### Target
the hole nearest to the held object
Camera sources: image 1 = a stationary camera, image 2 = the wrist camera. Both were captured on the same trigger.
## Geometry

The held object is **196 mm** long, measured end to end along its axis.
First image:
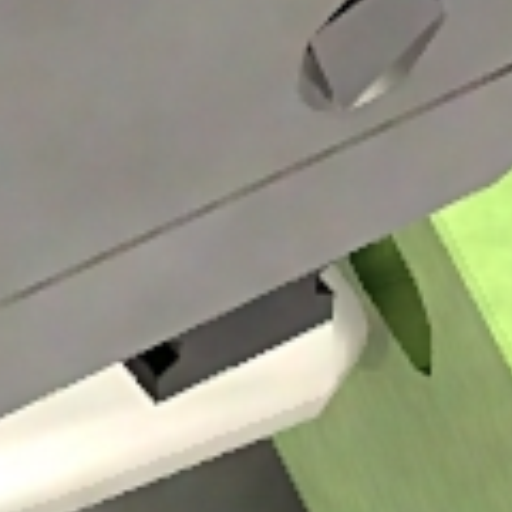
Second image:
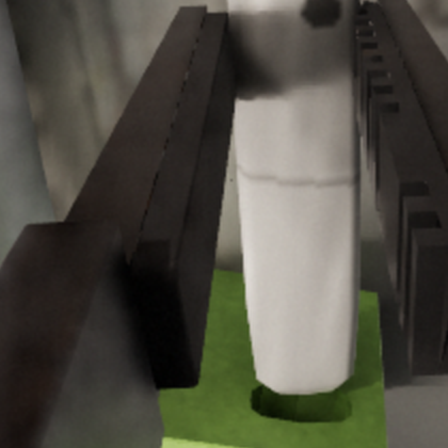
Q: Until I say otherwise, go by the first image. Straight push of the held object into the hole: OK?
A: No. Tilt the held object's tail end 15° farther from the camera, pivoting on its leading end. Move the held object 1 mm up in the image and 2 mm closer to the camera. Then push it straight in.
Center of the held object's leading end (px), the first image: (319, 266)
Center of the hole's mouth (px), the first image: (364, 237)
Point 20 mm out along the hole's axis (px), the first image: (75, 337)
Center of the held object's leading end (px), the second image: (305, 384)
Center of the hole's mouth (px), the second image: (301, 402)
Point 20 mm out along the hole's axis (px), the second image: (315, 324)
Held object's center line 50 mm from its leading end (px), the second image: (302, 200)
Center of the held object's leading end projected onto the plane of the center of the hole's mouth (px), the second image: (303, 395)
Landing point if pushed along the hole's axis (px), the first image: (361, 251)
